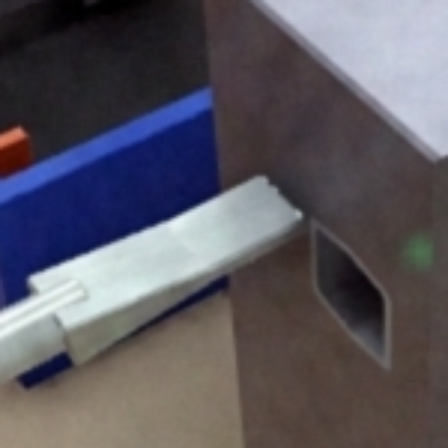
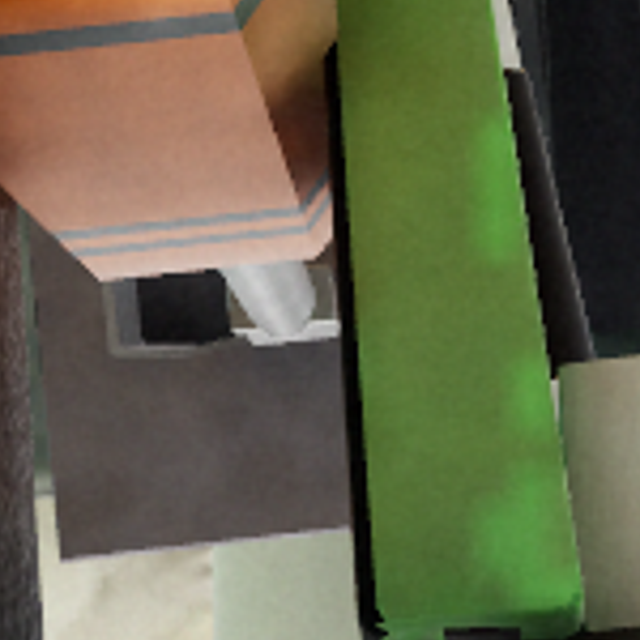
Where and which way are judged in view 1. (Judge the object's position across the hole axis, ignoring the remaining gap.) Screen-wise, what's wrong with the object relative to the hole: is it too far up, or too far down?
It's too far up on the screen.

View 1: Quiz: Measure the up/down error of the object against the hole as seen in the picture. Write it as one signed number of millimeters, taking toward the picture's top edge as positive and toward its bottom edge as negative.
+10 mm

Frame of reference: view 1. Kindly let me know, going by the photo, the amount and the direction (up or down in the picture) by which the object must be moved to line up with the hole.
Down, 10 mm

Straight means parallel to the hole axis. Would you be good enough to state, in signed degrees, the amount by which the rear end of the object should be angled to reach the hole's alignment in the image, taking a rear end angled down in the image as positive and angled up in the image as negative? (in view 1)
-6°

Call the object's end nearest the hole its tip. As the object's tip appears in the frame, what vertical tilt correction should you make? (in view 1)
Tip tilted down

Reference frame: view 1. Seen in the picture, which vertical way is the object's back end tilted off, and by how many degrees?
Down, 6°

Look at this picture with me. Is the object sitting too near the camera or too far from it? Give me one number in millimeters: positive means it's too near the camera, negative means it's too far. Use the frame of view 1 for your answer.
-5 mm

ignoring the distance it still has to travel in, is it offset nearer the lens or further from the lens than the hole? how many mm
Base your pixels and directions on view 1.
further from the lens, 5 mm

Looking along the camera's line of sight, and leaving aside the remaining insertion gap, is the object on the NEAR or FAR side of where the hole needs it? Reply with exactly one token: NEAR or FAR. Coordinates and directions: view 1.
FAR

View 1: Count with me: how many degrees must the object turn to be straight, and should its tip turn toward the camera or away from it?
4 degrees, away from the camera.
